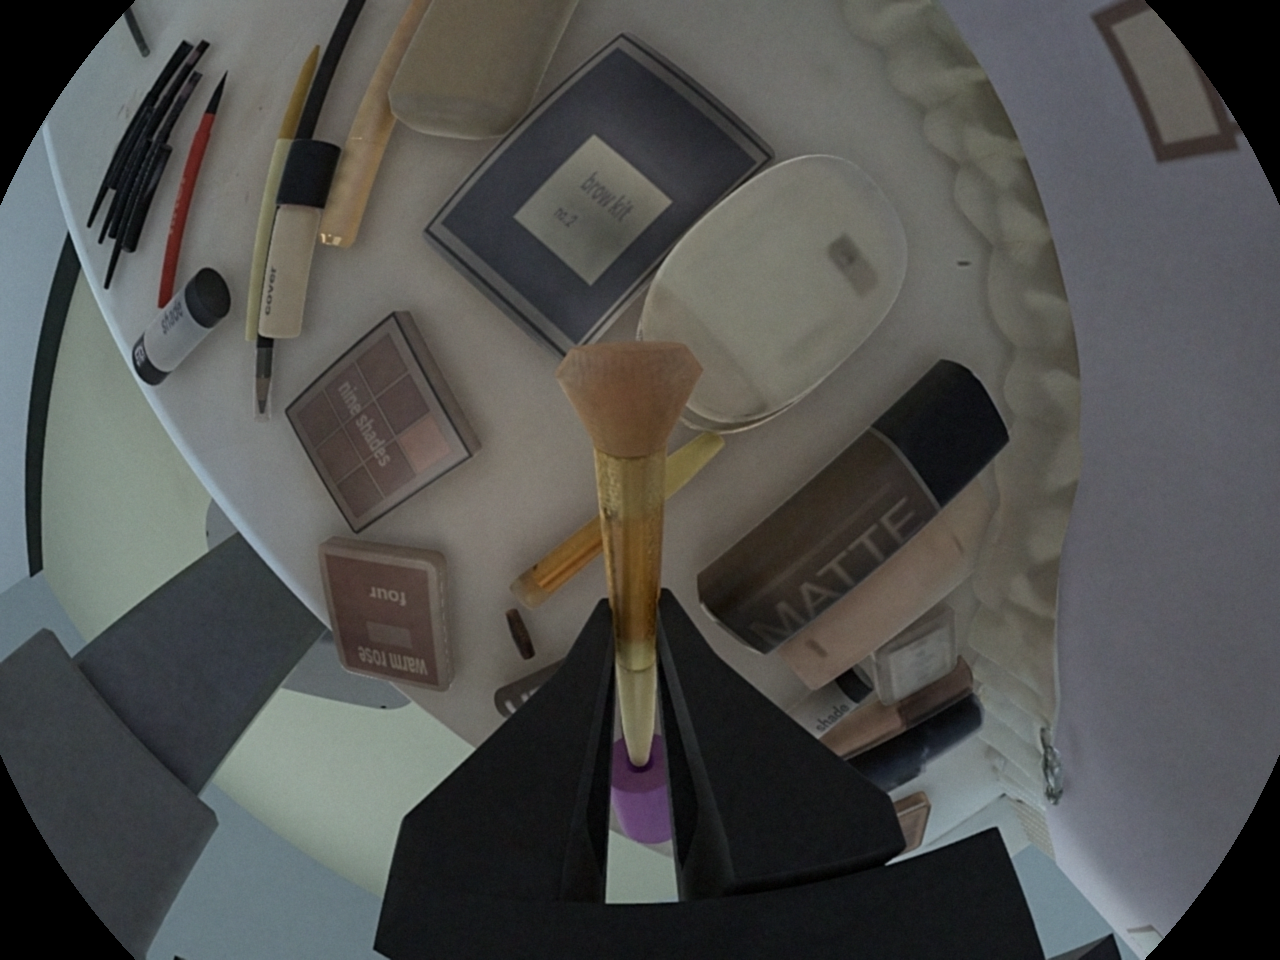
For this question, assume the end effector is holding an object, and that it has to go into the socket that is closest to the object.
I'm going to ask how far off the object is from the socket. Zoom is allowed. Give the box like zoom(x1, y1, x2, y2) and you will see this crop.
zoom(570, 670, 700, 800)
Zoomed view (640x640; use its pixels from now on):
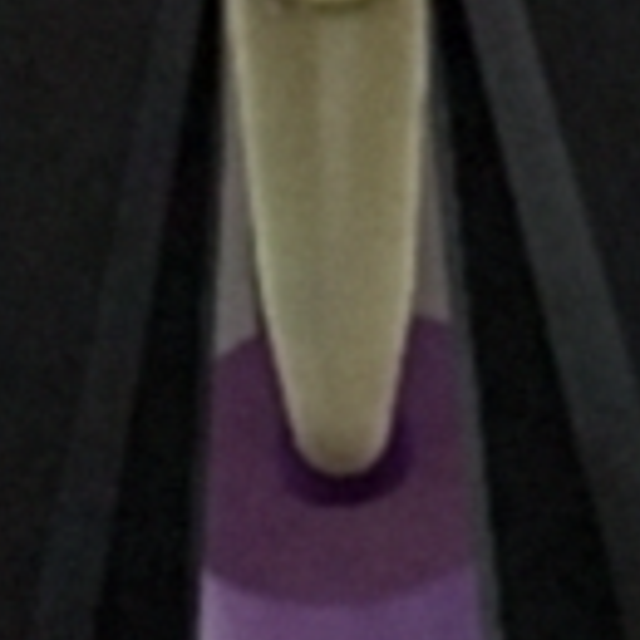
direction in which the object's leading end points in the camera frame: [0.03, 0.80, 0.59]
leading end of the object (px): (341, 437)
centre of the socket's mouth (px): (344, 449)
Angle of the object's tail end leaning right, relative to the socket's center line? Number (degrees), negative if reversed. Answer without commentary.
+3
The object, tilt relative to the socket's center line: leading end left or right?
left
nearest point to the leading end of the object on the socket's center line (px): (341, 436)
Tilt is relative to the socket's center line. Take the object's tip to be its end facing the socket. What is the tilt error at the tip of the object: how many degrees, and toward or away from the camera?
19° away from the camera
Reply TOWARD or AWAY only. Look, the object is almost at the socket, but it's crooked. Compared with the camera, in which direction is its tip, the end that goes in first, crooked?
AWAY
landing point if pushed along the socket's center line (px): (344, 451)
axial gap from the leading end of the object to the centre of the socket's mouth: 1.8 mm
